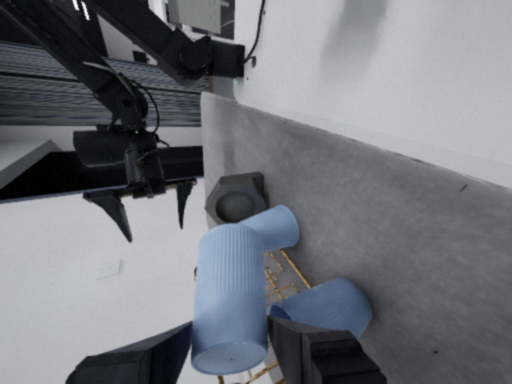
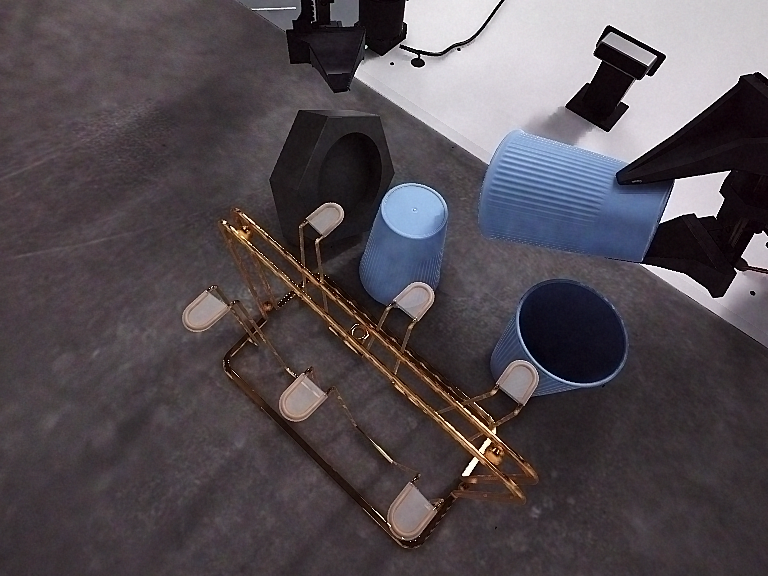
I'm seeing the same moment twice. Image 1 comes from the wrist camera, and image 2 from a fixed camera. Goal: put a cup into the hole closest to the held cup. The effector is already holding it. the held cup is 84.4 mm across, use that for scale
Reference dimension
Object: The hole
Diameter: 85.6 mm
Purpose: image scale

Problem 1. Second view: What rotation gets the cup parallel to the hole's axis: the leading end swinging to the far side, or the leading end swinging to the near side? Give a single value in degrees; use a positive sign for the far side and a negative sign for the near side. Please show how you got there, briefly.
If it were straight, the cup would be seen about 68° from end-on
It's seen about 70° from end-on
Its rear end leans 70 - 68 = 2° to the far side, so its leading end points to the near side
Answer: 2
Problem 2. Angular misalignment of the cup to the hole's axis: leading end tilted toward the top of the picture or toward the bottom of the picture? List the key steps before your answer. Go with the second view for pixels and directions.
Leading end at (503, 186)
50 mm back along its center line: (568, 201)
If it were straight, that would be at (567, 203)
The difference has a component of 2.4 px toward the top of the picture
At about 1.47 px/mm, that's 2.4 / 1.47 = 1.6 mm
Its rear end leans asin(1.6 / 50) = 2° that way, so its leading end points toward the bottom of the picture
Answer: down
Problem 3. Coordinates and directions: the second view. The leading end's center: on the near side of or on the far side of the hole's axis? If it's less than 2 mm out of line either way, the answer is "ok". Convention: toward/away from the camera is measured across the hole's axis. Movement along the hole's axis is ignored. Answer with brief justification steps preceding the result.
The second view: leading end at (503, 186), hole at (351, 180)
The first view: leading end at (231, 249), hole at (236, 208)
Let g be the gap along the axis, d the offset away from the second view's camera, and s the offset downward in the second view
s ≈ -30.1 mm
In the second view it looks 113.3 mm out along the axis: 0.75 g + 0.66 d + 0.03 s = 113.3
In the first view it looks 51.8 mm out along the axis: 0.59 g - 0.55 d + 0.6 s = 51.8
Solving: g = 135.8 mm, d = 18.7 mm
Answer: far side
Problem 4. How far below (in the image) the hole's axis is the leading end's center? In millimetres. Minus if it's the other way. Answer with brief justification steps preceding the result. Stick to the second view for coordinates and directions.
Leading end at (503, 186), hole at (351, 180)
Gap along the axis ≈ 136.1 mm
Pushed straight in, it lands at (372, 152)
Its miss has a component of 33.0 px toward the top of the picture
Scale that way ≈ 1.1 px/mm
Offset = 33.0 / 1.1 = 30.0 mm
Answer: -30.0
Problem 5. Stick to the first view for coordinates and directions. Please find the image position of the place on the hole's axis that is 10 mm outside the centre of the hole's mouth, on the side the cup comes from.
(236, 211)
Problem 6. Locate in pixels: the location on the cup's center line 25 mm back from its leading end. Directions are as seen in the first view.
(231, 265)
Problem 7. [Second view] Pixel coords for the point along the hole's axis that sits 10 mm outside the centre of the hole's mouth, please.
(359, 183)
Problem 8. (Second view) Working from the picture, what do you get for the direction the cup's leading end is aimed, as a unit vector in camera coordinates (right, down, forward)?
[-0.79, -0.33, 0.51]
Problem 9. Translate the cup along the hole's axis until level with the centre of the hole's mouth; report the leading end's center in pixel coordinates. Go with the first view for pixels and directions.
(232, 194)
